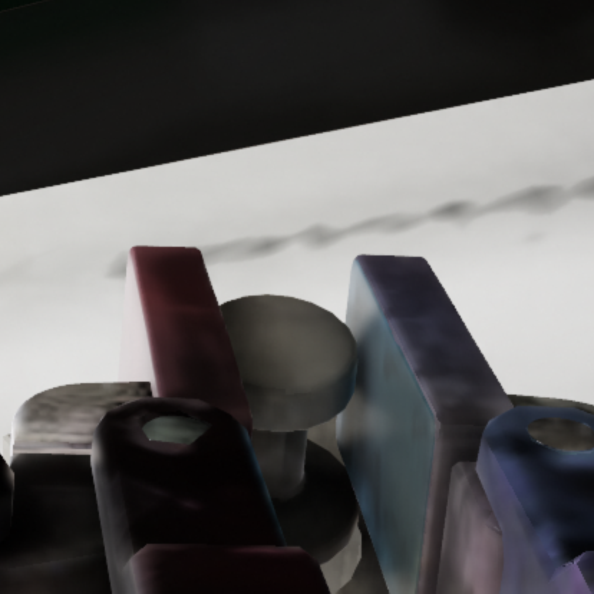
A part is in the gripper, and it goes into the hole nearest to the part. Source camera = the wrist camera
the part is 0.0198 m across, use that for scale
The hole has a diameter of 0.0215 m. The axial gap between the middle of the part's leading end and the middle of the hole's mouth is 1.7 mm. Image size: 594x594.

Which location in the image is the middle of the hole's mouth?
[255, 533]
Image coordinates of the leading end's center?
[260, 510]
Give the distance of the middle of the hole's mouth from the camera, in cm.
17.9 cm
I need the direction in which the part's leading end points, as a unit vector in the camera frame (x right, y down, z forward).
[-0.01, 0.86, 0.50]
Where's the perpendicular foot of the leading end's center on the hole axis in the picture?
[256, 521]
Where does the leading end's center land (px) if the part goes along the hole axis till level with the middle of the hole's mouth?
[258, 522]
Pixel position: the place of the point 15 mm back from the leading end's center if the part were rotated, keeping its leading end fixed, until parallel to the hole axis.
[270, 397]
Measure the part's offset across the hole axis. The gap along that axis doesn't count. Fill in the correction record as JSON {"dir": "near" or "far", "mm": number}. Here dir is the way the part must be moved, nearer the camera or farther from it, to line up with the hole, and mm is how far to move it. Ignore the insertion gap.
{"dir": "near", "mm": 1.7}
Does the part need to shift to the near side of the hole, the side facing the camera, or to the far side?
near
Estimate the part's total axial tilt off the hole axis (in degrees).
1
